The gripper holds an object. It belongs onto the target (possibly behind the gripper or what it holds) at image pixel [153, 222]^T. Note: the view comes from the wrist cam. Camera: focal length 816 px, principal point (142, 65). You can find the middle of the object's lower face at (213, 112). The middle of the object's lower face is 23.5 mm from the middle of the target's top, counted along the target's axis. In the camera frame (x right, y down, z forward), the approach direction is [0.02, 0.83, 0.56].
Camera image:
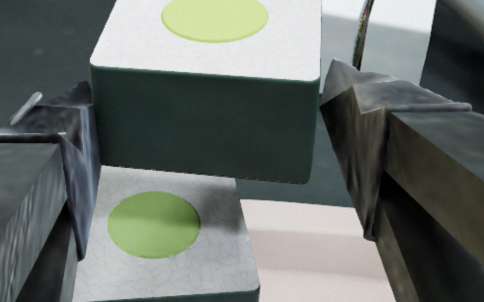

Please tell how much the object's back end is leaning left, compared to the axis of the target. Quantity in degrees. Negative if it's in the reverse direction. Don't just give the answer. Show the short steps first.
Leading end at (213, 112)
20 mm back along its center line: (214, 20)
If it were straight, that would be at (217, 21)
The difference has a component of 2.9 px left
At about 5.75 px/mm, that's 2.9 / 5.75 = 0.5 mm
Its back end leans asin(0.5 / 20) = 1° that way, so its leading end points right
So: +1
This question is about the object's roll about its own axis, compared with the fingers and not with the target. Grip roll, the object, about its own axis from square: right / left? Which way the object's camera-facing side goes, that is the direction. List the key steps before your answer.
Across its leading end, its midline runs from (118, 105) to (313, 120)
Square in the fingers, that would run from (116, 116) to (311, 109)
So it's rolled about 11° left
So: Left
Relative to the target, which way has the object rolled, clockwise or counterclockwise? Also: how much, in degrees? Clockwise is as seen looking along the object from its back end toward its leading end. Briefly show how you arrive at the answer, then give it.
Across its leading end, its midline runs from (118, 105) to (313, 120)
Matched to the target, that would run from (116, 120) to (310, 105)
So it's rolled about 15° clockwise
So: Clockwise, 15 degrees
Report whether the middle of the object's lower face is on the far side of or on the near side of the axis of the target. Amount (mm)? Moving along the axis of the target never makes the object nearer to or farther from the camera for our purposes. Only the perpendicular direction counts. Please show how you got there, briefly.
Leading end at (213, 112), target at (153, 222)
Gap along the axis ≈ 23.5 mm
Pushed straight on, it lands at (210, 204)
Its miss has a component of 19.3 px to the far side
Scale that way ≈ 3.53 px/mm
Offset = 19.3 / 3.53 = 5.5 mm
So: Far side, 5.5 mm
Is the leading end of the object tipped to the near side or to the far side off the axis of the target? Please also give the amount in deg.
Near side, 1 degree
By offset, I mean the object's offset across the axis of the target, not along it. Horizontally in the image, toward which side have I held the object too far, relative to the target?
The right.
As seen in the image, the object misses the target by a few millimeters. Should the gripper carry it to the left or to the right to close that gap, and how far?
To the left, 11.3 mm
